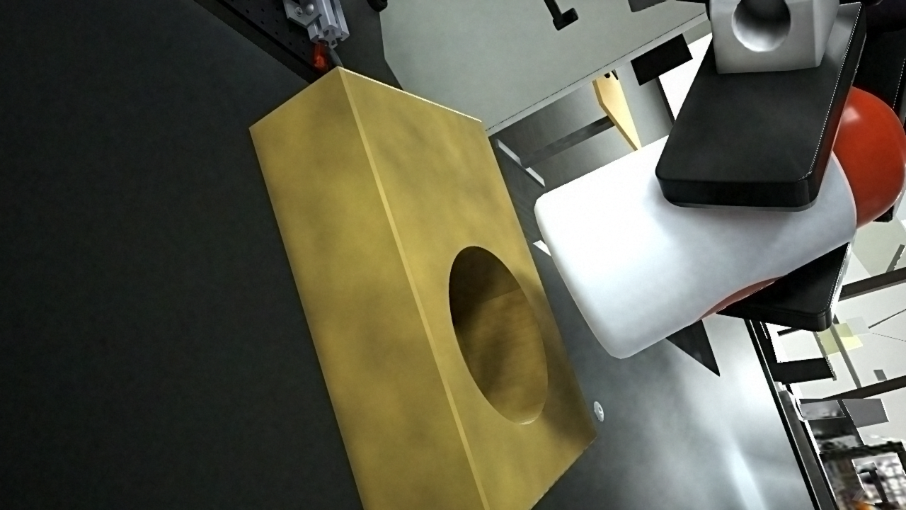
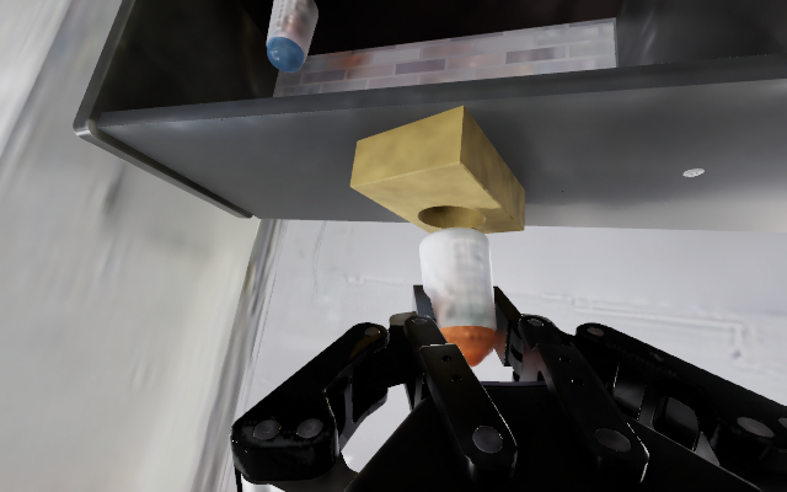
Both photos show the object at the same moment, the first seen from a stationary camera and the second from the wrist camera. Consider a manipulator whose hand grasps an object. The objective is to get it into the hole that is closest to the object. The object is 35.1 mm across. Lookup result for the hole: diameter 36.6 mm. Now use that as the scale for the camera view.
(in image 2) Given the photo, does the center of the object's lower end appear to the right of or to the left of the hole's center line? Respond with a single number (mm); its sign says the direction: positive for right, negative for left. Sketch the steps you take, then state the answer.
Leading end at (453, 242), hole at (450, 218)
Gap along the axis ≈ 15.4 mm
Pushed straight in, it lands at (455, 214)
Its miss has a component of 4.2 px right
Scale that way ≈ 1.9 px/mm
Offset = 4.2 / 1.9 = 2.2 mm
Final answer: 2.2

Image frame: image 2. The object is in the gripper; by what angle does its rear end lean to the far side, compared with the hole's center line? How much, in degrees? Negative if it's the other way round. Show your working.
If it were straight, the object would be seen about 74° from end-on
It's seen about 62° from end-on
Its rear end leans 74 - 62 = 12° to the near side, so its leading end points to the far side
Final answer: -12

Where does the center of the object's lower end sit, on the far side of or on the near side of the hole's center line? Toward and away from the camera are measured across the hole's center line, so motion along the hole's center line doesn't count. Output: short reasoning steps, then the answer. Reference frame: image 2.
Image 2: leading end at (453, 242), hole at (450, 218)
Image 1: leading end at (571, 281), hole at (502, 331)
Let g be the gap along the axis, d the offset away from image 2's camera, and s the offset to the right in image 2
s ≈ 2.2 mm
In image 2 it looks 12.2 mm out along the axis: 0.94 g + 0.34 d = 12.2
In image 1 it looks -4.8 mm across the axis (down is positive): 0.88 d + 0.47 s = -4.8
Solving: g = 15.4 mm, d = -6.6 mm
Final answer: near side

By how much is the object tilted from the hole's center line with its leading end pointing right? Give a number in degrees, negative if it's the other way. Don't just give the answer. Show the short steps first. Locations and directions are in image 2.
Leading end at (453, 242)
50 mm back along its center line: (462, 342)
If it were straight, that would be at (445, 343)
The difference has a component of 15.9 px right
At about 2.23 px/mm, that's 15.9 / 2.23 = 7.1 mm
Its rear end leans asin(7.1 / 50) = 8° that way, so its leading end points left
Final answer: -8
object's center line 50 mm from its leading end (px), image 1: (827, 153)
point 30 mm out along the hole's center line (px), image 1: (647, 281)
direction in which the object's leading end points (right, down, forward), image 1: [-0.86, 0.46, 0.24]
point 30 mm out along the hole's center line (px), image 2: (446, 272)
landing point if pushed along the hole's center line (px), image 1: (504, 305)
